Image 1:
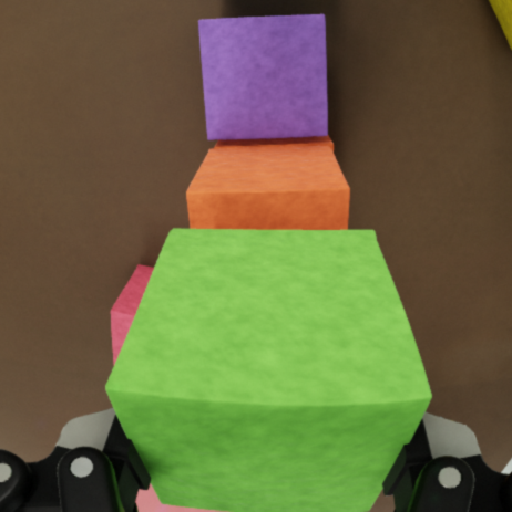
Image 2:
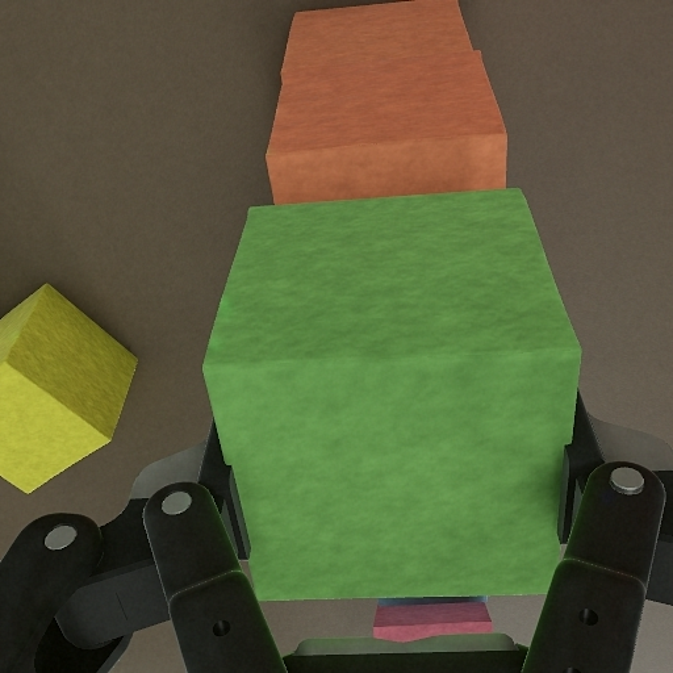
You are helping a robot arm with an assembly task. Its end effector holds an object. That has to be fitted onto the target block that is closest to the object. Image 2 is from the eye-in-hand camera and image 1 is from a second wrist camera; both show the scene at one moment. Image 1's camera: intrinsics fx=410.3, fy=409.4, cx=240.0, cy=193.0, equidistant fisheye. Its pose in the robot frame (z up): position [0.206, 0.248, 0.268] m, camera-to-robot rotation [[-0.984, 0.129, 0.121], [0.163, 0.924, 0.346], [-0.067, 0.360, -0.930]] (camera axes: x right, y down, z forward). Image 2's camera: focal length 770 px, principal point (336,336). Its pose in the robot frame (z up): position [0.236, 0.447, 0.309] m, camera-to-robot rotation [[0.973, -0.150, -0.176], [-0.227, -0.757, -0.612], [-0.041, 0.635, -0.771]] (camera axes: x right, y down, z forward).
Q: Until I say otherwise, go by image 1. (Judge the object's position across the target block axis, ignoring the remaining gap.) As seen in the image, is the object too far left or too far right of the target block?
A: Too far right

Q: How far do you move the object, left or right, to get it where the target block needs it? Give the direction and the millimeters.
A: 1 mm left

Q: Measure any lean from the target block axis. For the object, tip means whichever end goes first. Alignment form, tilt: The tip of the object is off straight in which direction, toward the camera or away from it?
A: The tip is off straight by 4° toward the camera.

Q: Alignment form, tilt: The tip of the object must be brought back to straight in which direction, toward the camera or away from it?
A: The tip must be brought back 4° away from the camera.

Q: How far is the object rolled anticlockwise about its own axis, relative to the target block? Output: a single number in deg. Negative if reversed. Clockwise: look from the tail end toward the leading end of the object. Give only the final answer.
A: -1

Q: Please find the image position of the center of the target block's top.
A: (269,262)

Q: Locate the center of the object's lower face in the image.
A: (272,306)

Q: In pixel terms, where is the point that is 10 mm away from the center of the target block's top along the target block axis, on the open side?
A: (269,276)

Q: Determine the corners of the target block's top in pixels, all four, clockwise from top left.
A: (184,191), (351,187), (341,320), (200,323)

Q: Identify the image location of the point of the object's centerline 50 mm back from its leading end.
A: (267,433)

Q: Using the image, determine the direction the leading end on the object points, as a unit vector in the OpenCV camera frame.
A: [0.08, -0.43, 0.90]

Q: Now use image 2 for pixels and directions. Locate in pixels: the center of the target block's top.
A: (392,246)

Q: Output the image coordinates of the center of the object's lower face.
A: (389,309)

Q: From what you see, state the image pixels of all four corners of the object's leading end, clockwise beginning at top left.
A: (248,205), (520,186), (510,398), (283,410)

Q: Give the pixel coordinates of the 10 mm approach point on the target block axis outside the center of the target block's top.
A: (393,266)

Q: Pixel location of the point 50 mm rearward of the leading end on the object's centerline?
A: (396,449)

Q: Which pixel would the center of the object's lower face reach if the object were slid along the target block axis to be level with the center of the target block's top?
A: (388,246)

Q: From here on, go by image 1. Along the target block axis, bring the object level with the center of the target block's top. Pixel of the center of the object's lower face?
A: (272,262)

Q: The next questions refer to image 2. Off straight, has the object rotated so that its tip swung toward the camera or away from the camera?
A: Away from the camera
